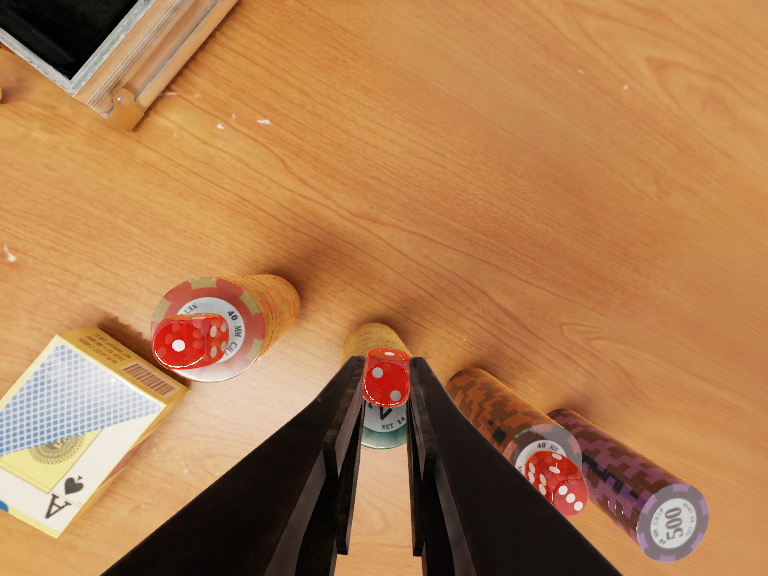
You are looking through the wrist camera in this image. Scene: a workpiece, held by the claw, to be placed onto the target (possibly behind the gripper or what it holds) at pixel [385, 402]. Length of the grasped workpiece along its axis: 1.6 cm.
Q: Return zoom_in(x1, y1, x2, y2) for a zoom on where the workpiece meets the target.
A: zoom_in(240, 200, 580, 540)
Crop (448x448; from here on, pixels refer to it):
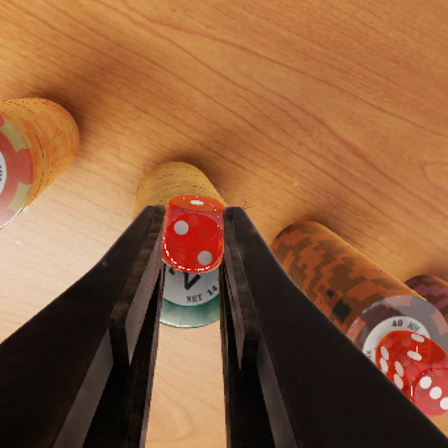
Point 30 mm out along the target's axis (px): [207, 334]
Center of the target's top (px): [191, 266]

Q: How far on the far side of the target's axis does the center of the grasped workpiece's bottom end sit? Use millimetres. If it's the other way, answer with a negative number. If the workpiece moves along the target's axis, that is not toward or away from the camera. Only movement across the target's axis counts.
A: -15

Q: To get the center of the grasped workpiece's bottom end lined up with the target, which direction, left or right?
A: Left

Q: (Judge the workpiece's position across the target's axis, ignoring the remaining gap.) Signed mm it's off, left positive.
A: -4 mm
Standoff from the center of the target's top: 3 mm
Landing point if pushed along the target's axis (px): [192, 217]

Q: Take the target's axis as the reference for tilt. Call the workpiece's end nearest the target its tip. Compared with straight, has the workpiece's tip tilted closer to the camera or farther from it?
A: Farther from the camera.
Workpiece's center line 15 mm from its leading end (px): [193, 241]

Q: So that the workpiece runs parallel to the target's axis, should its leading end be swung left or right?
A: Left
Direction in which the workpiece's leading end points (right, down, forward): [0.02, -0.04, 1.00]
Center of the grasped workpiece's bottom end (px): [193, 220]

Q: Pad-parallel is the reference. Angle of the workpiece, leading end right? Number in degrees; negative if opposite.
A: -1
